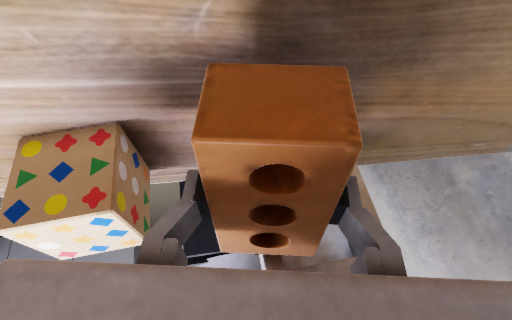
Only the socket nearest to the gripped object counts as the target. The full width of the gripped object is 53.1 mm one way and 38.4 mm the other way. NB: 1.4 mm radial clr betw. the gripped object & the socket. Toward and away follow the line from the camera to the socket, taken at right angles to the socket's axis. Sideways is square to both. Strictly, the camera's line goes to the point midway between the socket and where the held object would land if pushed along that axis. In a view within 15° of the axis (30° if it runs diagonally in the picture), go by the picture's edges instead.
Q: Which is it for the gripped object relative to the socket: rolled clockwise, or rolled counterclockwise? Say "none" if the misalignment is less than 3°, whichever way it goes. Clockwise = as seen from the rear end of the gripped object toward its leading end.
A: clockwise
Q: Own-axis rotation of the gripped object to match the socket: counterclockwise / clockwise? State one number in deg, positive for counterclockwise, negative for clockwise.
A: 13
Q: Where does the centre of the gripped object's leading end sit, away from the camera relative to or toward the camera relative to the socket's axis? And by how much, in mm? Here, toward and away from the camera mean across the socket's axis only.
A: 13.1 mm toward
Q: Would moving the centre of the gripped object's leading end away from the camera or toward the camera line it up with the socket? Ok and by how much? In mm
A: 13.1 mm away
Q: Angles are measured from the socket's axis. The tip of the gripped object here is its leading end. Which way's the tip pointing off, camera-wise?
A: Toward the camera.
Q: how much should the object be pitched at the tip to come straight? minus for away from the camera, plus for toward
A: -5°
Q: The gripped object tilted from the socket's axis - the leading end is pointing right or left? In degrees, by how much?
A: 2° right
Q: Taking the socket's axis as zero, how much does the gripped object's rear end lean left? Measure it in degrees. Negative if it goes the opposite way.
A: 2
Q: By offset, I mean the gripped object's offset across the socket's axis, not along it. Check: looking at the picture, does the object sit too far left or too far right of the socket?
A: Too far left
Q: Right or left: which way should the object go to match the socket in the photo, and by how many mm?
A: Right, 31.2 mm
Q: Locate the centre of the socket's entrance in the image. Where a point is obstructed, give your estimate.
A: (319, 229)
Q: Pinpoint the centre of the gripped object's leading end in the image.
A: (267, 223)
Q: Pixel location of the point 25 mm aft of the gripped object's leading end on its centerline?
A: (269, 203)
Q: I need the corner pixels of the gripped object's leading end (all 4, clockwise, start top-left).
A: (227, 193), (310, 197), (314, 257), (220, 252)
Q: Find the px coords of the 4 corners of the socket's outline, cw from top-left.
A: (270, 206), (350, 192), (373, 253), (284, 270)
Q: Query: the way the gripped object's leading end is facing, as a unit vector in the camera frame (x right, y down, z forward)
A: [0.00, 0.59, 0.81]
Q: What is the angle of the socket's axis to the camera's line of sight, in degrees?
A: 22
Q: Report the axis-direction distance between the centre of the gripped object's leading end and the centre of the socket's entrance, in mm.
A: 13.9
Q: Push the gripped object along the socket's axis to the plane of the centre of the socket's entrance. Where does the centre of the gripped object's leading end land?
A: (267, 230)
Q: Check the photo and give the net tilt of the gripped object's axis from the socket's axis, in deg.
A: 5
